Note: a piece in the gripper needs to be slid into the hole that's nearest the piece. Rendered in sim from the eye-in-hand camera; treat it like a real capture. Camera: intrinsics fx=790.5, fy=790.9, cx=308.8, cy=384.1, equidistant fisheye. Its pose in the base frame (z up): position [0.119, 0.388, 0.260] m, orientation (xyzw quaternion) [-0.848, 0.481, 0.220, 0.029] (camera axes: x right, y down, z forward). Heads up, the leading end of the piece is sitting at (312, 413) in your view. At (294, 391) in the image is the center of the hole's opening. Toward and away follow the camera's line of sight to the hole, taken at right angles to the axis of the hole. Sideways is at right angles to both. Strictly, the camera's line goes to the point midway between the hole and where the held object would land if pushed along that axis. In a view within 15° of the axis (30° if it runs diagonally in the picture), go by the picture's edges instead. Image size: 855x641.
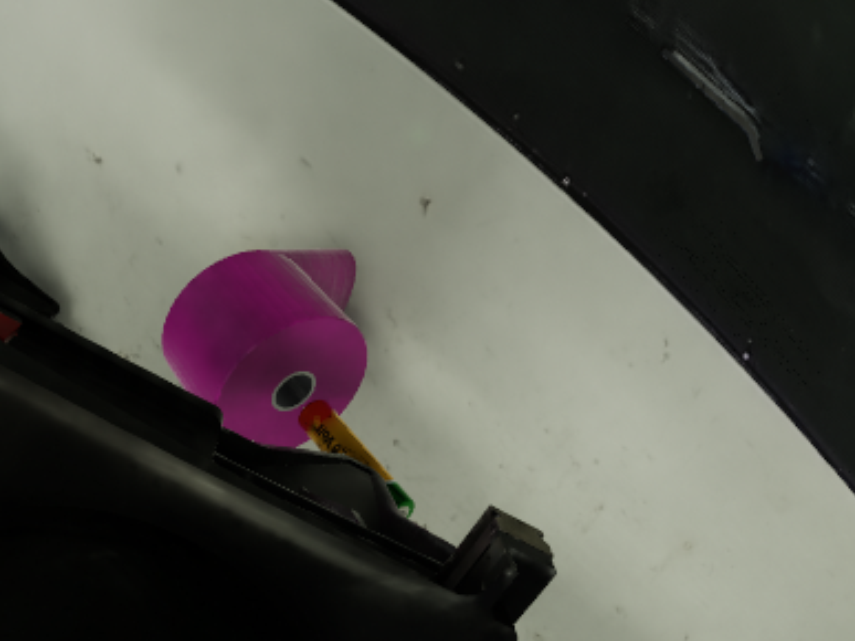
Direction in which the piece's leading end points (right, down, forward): [-0.50, -0.58, 0.64]
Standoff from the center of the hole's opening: 10 mm
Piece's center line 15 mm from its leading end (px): (341, 446)
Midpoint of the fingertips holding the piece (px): (320, 462)
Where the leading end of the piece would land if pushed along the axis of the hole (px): (294, 390)
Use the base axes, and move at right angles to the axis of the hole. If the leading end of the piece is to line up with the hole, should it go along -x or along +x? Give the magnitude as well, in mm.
0 mm
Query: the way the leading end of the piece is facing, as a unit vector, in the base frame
[0.04, 0.88, -0.47]
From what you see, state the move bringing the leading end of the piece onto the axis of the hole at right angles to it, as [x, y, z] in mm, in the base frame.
[-0.3, 0.1, 0.1]
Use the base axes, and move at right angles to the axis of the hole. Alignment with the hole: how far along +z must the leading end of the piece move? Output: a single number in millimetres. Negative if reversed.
0
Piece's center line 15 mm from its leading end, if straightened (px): (341, 448)
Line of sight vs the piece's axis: 51.8°
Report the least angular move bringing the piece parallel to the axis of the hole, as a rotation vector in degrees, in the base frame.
[2, -1, -2]
